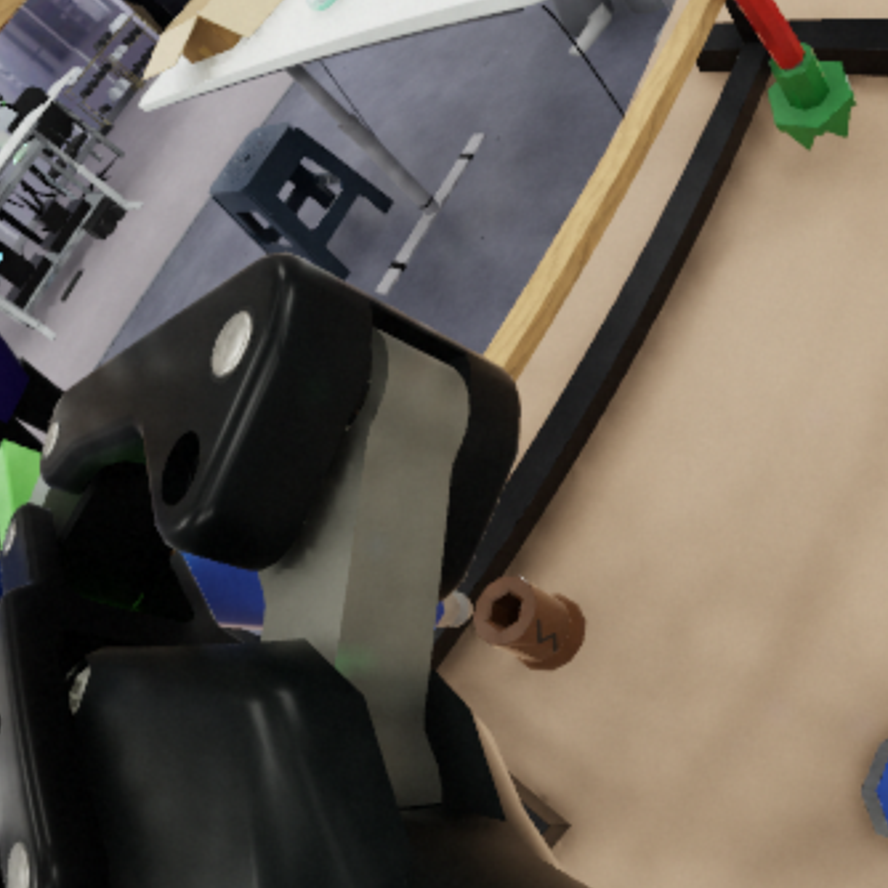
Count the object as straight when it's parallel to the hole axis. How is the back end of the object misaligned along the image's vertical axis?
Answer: Tilted down
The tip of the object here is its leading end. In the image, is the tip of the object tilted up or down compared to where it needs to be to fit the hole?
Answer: up
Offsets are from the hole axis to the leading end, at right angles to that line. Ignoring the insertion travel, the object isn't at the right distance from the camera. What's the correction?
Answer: Move it farther from the camera.
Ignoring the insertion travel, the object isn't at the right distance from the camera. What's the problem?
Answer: It's too close to the camera.
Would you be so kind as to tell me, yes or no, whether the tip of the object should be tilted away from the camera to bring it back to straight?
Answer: No
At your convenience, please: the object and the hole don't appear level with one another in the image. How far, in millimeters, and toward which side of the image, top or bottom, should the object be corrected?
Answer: Toward the top, 6.4 mm
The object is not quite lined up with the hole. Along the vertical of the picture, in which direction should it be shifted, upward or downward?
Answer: Upward
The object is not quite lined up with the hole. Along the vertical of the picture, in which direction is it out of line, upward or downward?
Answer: Downward
